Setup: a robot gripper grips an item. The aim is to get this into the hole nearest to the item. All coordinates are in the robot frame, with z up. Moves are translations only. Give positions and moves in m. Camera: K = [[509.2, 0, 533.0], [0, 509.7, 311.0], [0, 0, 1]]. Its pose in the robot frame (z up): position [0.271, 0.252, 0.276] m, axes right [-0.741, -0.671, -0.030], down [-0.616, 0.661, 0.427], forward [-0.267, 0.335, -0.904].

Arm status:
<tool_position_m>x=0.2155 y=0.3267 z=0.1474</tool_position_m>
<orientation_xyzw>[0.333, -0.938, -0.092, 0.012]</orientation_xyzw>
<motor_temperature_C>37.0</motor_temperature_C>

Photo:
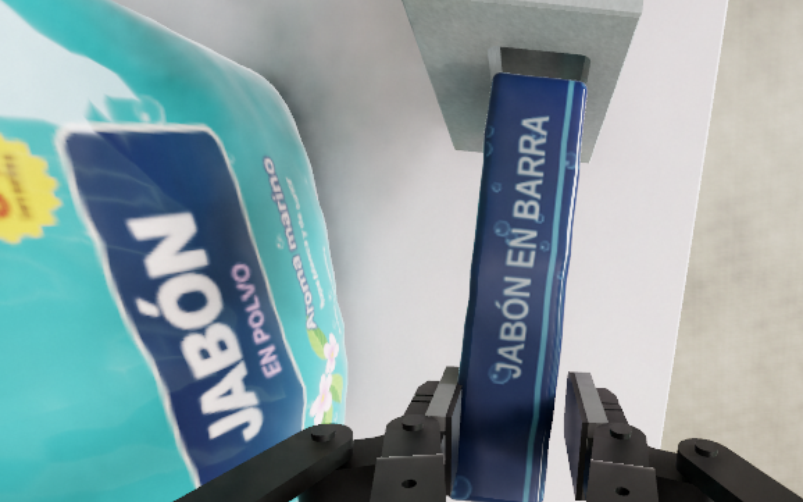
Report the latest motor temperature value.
37.0 C
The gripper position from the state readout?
x=0.2155 y=0.3267 z=0.1474
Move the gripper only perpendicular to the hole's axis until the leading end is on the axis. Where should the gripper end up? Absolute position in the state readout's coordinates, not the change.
x=0.2149 y=0.3280 z=0.1449
